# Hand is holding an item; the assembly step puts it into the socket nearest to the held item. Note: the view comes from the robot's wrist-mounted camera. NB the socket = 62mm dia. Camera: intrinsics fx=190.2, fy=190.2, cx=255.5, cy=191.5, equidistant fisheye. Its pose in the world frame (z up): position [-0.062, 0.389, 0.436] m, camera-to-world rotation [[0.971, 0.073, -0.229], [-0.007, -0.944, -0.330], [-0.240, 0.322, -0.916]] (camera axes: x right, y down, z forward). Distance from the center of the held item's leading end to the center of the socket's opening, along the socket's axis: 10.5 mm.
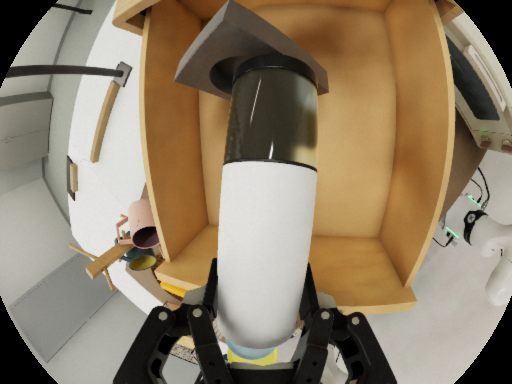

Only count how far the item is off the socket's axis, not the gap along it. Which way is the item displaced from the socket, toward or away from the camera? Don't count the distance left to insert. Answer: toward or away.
toward
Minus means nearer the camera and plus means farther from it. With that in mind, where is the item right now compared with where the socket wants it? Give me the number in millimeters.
-17.5 mm
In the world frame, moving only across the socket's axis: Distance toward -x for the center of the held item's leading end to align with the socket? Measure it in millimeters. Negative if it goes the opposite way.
26.7
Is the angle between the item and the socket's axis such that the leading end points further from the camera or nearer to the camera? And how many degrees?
0°
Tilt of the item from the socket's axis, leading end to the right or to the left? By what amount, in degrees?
0°
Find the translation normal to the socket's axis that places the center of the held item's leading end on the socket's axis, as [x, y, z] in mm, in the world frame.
[-26.7, -4.1, -10.1]
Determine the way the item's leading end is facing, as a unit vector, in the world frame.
[0.00, 0.93, -0.37]
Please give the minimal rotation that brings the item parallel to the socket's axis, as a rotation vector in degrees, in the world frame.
[0, 0, 0]
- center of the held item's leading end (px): (275, 80)
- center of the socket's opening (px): (246, 79)
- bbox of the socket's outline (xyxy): [209, 55, 283, 97]
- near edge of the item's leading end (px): (281, 53)
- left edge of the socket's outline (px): (209, 78)
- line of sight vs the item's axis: 54°
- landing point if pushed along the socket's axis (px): (276, 70)
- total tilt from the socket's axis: 0°
